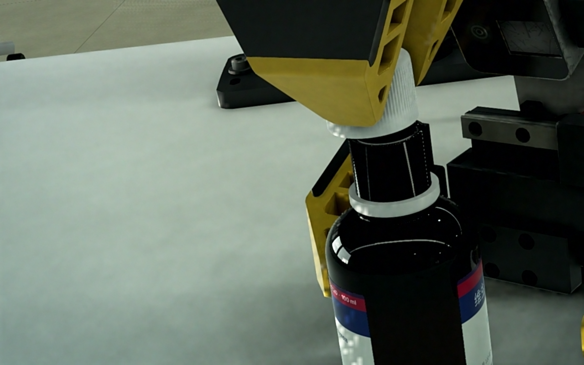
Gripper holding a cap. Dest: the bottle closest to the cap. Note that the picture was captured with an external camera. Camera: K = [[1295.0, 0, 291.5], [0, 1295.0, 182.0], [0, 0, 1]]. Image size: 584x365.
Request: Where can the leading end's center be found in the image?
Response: (373, 121)

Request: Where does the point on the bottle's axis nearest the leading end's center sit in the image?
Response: (384, 117)

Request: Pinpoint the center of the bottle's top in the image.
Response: (386, 131)

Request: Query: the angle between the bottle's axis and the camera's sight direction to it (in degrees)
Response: 68.8 degrees

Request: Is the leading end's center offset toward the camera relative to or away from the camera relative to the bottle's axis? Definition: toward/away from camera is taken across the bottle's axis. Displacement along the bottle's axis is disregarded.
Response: Toward
